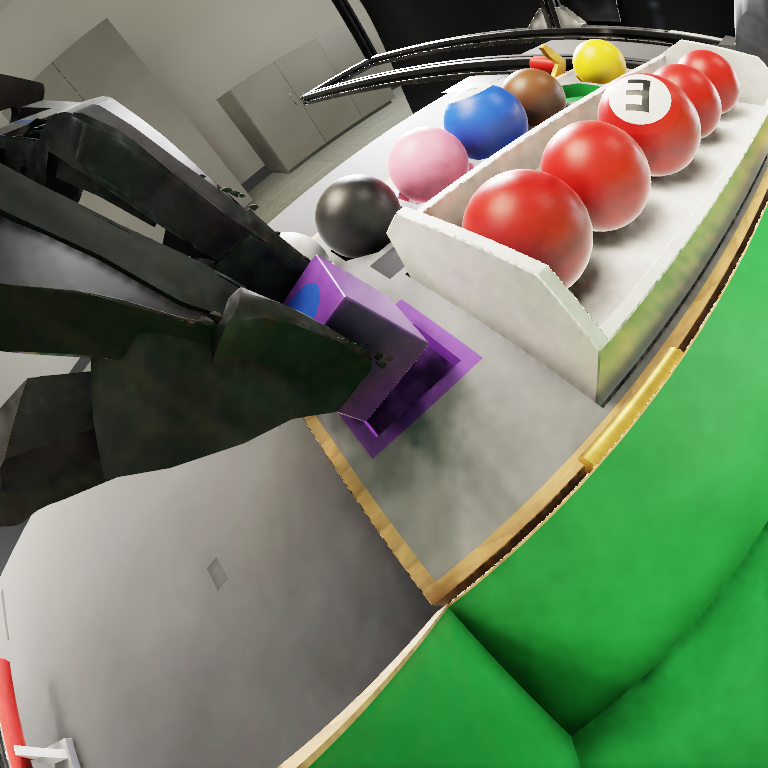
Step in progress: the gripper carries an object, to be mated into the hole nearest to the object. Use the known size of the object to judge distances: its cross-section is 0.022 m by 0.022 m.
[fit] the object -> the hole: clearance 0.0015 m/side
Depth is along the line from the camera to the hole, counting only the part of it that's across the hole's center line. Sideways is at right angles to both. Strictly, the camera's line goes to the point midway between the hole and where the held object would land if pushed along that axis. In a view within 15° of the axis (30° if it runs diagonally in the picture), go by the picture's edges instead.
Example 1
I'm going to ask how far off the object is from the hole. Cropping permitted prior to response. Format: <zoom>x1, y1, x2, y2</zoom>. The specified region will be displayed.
<zoom>300, 230, 520, 450</zoom>
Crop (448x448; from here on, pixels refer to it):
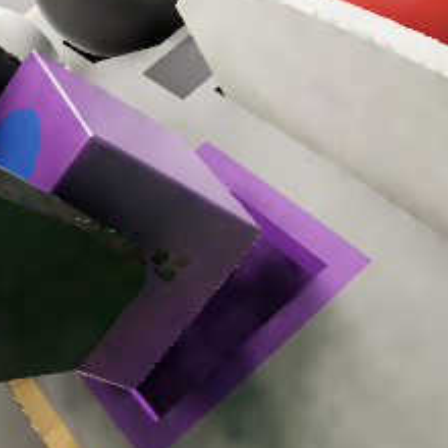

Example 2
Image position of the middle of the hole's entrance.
(180, 282)

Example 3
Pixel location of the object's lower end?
(160, 257)

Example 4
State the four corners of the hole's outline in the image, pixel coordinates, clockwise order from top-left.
(55, 294), (202, 167), (328, 268), (153, 423)

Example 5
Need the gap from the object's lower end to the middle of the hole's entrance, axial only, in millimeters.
5.7

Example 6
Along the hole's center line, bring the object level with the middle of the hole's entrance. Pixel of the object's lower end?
(180, 284)

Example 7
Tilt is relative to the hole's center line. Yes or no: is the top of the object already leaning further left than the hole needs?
yes

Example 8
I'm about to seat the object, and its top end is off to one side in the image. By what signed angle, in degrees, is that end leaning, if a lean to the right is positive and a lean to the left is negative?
-21°

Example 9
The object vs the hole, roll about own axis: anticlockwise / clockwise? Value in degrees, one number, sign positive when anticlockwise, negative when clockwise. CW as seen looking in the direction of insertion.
-7

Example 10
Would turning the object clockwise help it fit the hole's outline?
No.

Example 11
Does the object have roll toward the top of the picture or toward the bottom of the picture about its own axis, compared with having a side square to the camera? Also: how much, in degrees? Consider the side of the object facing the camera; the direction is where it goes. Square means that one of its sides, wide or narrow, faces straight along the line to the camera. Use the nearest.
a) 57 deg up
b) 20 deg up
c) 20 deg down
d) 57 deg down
c
